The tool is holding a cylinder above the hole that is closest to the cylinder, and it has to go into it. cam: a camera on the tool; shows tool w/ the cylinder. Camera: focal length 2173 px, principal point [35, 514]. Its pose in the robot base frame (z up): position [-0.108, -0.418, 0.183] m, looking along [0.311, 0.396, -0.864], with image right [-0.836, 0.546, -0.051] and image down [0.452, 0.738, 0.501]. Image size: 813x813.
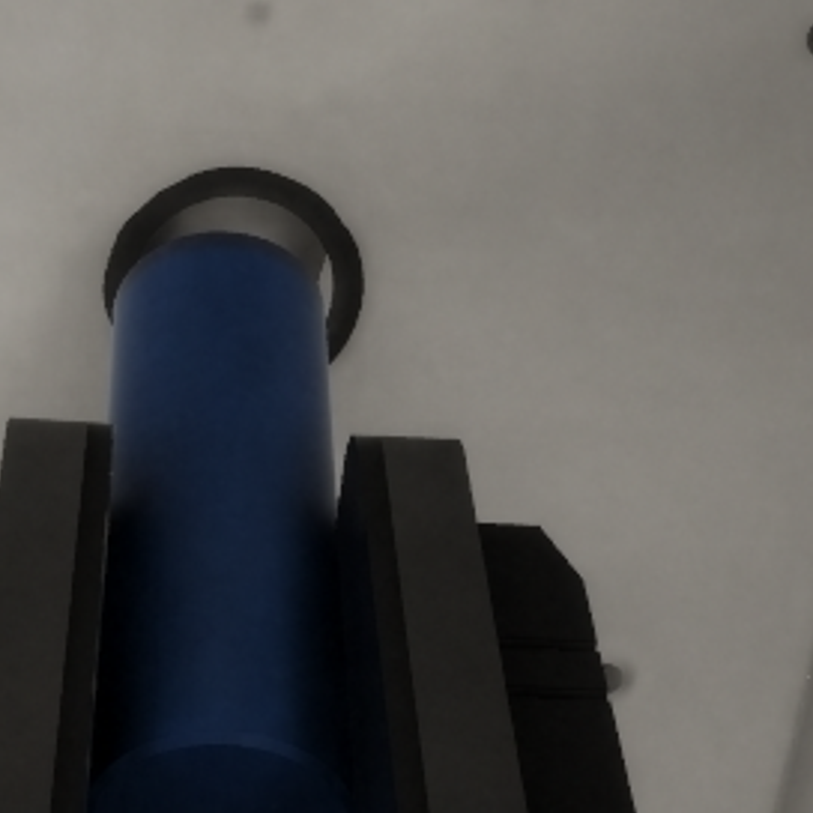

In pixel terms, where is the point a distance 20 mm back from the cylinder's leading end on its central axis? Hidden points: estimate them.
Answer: [218, 488]

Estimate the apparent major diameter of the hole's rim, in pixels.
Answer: 201

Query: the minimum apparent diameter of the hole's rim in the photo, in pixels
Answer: 180

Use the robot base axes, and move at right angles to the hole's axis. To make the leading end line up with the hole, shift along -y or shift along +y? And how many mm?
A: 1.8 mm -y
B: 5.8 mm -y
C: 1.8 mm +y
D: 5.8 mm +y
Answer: D

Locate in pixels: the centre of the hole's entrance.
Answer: [232, 289]

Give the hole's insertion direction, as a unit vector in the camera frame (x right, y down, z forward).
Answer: [0.05, -0.50, 0.86]

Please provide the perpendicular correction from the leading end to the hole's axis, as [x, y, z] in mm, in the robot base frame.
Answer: [1.6, 5.8, 0.0]

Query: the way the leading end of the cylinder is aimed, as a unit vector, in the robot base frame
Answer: [-0.13, -0.17, -0.98]

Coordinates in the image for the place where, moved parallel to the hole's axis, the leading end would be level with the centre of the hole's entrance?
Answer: [213, 226]

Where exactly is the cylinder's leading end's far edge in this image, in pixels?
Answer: [224, 396]

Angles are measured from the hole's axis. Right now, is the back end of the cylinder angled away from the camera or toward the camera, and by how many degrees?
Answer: Away from the camera, 12.0 degrees

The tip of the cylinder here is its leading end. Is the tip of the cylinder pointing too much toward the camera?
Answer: Yes

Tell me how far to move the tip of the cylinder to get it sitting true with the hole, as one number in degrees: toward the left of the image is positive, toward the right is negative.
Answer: 1.9°

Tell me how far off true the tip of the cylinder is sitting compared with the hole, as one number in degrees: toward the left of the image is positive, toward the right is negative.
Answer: -1.9°

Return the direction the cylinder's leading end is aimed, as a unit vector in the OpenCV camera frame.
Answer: [0.06, -0.67, 0.74]

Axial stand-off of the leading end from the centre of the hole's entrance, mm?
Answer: 17.3 mm

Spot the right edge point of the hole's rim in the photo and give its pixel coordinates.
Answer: [334, 282]

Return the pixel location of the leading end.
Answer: [218, 314]

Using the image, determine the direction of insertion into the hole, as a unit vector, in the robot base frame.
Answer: [0.00, 0.00, -1.00]

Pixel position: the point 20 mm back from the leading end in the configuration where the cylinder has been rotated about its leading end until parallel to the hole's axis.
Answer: [224, 438]

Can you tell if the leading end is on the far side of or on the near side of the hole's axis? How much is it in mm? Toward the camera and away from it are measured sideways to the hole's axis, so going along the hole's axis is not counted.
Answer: 5.8 mm to the near side

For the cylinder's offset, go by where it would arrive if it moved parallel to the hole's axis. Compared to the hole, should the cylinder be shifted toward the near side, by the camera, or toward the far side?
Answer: Toward the far side, 5.8 mm.
